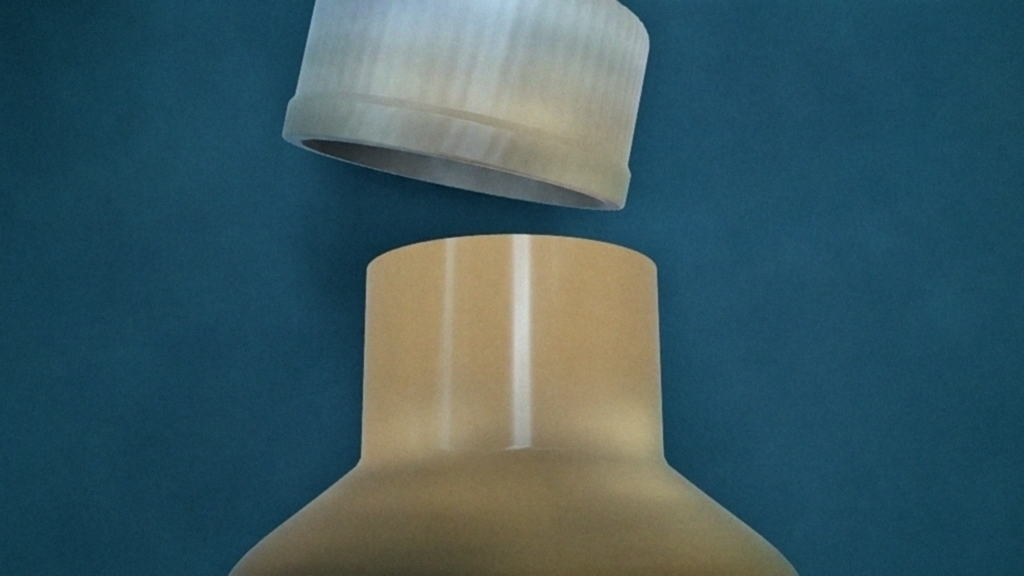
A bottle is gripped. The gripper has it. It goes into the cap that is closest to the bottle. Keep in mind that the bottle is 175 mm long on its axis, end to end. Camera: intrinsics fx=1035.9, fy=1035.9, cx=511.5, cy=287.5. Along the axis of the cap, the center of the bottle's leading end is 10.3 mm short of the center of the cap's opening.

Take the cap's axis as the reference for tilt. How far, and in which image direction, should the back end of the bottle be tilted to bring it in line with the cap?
10.7° to the left
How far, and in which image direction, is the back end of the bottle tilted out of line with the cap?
10.7° to the right
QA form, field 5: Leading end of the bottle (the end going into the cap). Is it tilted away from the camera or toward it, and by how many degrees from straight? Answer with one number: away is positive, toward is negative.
14.9°
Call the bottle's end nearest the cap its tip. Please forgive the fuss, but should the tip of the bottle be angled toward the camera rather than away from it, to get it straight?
Yes
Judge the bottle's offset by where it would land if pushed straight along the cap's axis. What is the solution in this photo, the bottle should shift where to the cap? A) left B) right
A
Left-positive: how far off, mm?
-9 mm
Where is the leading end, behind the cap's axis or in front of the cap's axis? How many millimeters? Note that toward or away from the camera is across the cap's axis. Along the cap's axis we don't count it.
3 mm in front
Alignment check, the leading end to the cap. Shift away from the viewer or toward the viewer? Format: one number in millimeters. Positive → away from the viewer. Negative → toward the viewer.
3
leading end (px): (511, 274)
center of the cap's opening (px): (454, 175)
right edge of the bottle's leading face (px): (653, 277)
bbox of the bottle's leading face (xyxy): [367, 234, 655, 305]
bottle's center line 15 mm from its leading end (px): (512, 401)
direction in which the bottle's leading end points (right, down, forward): [0.00, -0.97, 0.23]
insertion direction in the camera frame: [0.20, -0.98, -0.01]
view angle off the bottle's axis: 75.9°
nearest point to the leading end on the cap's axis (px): (437, 259)
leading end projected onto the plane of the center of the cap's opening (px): (529, 188)
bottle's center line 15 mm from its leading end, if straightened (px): (486, 398)
